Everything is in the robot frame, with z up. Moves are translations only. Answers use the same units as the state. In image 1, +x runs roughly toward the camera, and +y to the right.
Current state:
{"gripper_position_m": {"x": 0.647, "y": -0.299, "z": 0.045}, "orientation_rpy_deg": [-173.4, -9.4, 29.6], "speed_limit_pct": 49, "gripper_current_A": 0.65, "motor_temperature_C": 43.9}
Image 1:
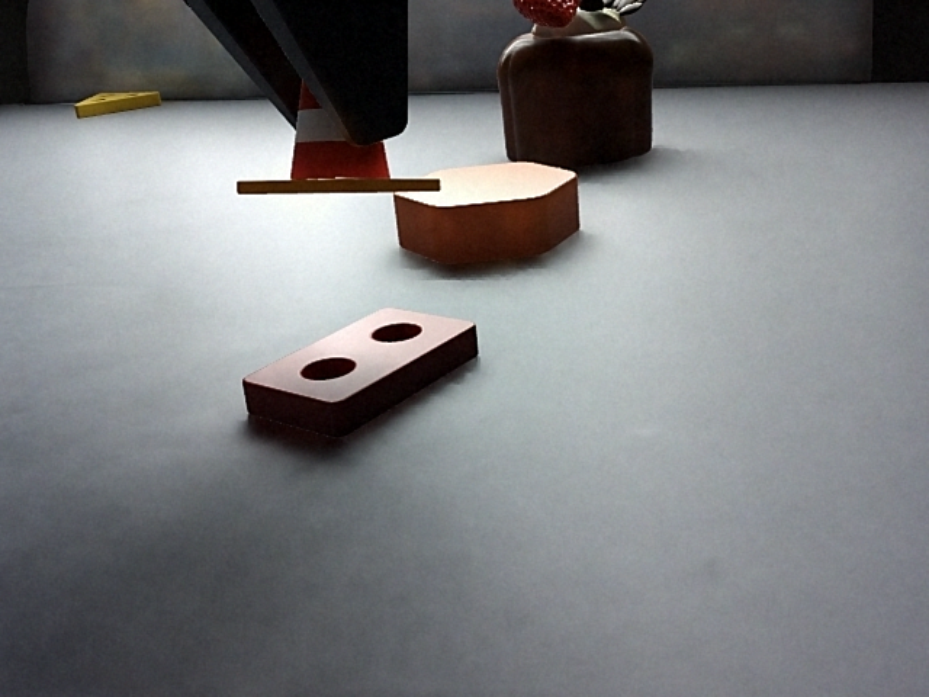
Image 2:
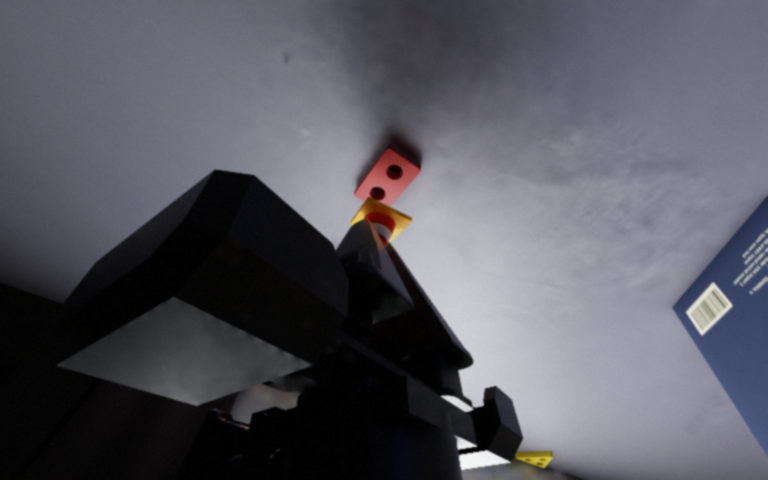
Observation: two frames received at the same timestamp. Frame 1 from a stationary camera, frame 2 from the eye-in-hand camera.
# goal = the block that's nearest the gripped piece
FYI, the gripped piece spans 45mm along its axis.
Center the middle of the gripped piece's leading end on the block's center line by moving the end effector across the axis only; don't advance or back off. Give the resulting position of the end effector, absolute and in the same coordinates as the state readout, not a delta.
{"x": 0.654, "y": -0.298, "z": 0.045}
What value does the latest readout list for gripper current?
0.65 A
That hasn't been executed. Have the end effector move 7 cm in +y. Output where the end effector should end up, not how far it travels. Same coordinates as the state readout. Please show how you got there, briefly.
Now at {"x": 0.647, "y": -0.299, "z": 0.045}
Move by {"x": 0.000, "y": 0.070, "z": 0.000}
x: 0.647 + 0.000 = 0.647
y: -0.299 + 0.070 = -0.229
z: 0.045 + 0.000 = 0.045
Answer: {"x": 0.647, "y": -0.229, "z": 0.045}
